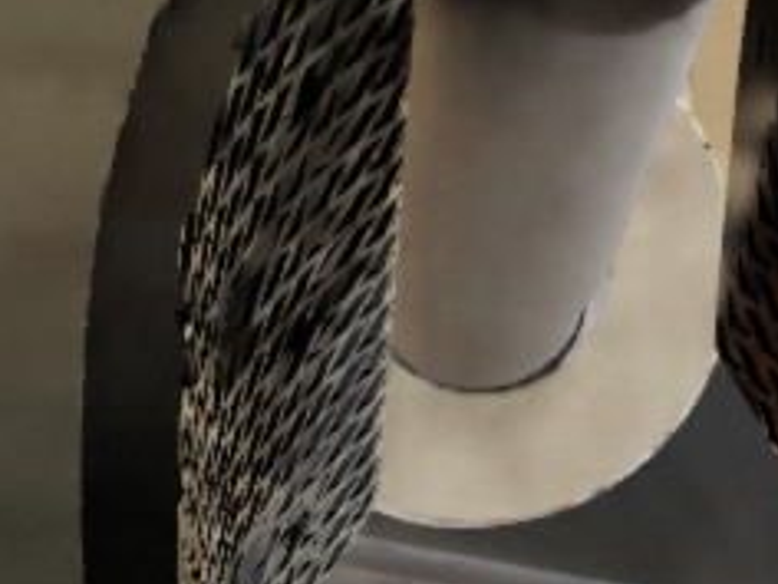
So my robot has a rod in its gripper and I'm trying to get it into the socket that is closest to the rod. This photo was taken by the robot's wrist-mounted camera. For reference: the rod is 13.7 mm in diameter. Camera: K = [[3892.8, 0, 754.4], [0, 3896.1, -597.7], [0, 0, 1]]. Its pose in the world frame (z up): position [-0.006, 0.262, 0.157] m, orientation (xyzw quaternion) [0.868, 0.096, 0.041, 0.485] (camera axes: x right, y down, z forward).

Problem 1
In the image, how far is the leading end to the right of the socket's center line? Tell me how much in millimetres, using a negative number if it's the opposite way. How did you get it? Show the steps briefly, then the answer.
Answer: Leading end at [478, 279], socket at [481, 258]
Gap along the axis ≈ 19.7 mm
Pushed straight in, it lands at [470, 299]
Its miss has a component of 10.9 px to the left
Scale that way ≈ 15.78 px/mm
Offset = 10.9 / 15.78 = 0.7 mm
Answer: -0.7
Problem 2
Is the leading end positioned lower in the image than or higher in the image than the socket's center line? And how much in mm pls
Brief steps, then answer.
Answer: Leading end at [478, 279], socket at [481, 258]
Gap along the axis ≈ 19.7 mm
Pushed straight in, it lands at [470, 299]
Its miss has a component of 40.7 px toward the bottom of the picture
Scale that way ≈ 16.12 px/mm
Offset = 40.7 / 16.12 = 2.5 mm
Answer: 2.5 mm lower
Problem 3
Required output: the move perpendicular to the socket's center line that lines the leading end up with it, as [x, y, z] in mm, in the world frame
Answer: [0.5, 0.7, -2.5]
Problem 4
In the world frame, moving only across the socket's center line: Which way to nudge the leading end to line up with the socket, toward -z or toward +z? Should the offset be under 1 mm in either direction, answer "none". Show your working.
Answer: Move to the right ≈ 0.7 mm, along [0.99, 0.11, -0.05]
Move toward the bottom of the picture ≈ -2.5 mm, along [0.08, -0.26, 0.96]
z: 0.7 × -0.05 + -2.5 × 0.96 = -2.4 mm
Answer: -z
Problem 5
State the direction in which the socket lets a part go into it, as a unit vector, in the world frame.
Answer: [0.10, -0.96, -0.26]
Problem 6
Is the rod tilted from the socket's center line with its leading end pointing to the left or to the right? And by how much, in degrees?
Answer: 1° left
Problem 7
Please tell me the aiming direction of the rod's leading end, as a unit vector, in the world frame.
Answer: [0.09, -0.99, -0.14]
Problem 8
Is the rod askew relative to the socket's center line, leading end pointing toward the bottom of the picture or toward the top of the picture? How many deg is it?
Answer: 7° down
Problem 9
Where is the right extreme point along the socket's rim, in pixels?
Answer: [613, 259]
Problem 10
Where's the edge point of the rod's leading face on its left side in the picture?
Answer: [368, 278]
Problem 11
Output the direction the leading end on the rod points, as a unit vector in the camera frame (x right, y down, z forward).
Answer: [-0.11, 0.40, 0.91]
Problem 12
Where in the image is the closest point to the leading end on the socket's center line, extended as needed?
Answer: [491, 235]
